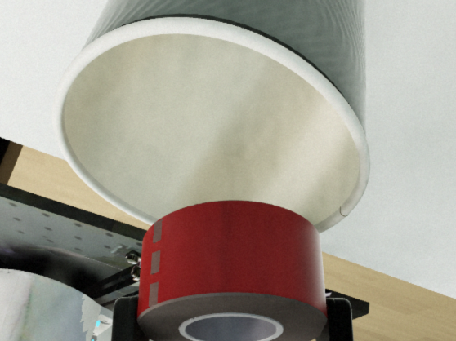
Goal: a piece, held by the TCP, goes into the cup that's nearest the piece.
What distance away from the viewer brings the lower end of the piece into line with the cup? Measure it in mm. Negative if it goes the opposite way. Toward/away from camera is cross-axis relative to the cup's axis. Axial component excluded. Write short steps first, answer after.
Leading end at (229, 250), cup at (206, 170)
Gap along the axis ≈ 17.1 mm
Pushed straight in, it lands at (239, 202)
Its miss has a component of 23.5 px away from the viewer
Scale that way ≈ 1.96 px/mm
Offset = 23.5 / 1.96 = 12.0 mm
=> -12.0
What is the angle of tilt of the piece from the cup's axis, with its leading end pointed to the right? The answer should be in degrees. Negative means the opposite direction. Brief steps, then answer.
Leading end at (229, 250)
20 mm back along its center line: (229, 312)
If it were straight, that would be at (216, 312)
The difference has a component of 12.7 px to the right
At about 3.49 px/mm, that's 12.7 / 3.49 = 3.6 mm
Its rear end leans asin(3.6 / 20) = 10° that way, so its leading end points to the left
=> -10
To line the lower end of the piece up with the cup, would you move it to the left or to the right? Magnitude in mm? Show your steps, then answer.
Leading end at (229, 250), cup at (206, 170)
Gap along the axis ≈ 17.1 mm
Pushed straight in, it lands at (239, 202)
Its miss has a component of 39.5 px to the right
Scale that way ≈ 3.33 px/mm
Offset = 39.5 / 3.33 = 11.9 mm
=> 11.9 mm left
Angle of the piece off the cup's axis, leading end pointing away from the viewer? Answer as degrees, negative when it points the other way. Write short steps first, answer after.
Leading end at (229, 250)
20 mm back along its center line: (229, 312)
If it were straight, that would be at (216, 312)
The difference has a component of 1.1 px toward the viewer
At about 1.13 px/mm, that's 1.1 / 1.13 = 1.0 mm
Its rear end leans asin(1.0 / 20) = 3° that way, so its leading end points away from the viewer
=> +3
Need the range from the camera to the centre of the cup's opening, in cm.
12.9 cm
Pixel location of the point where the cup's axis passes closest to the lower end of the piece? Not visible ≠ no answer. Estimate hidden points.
(193, 222)
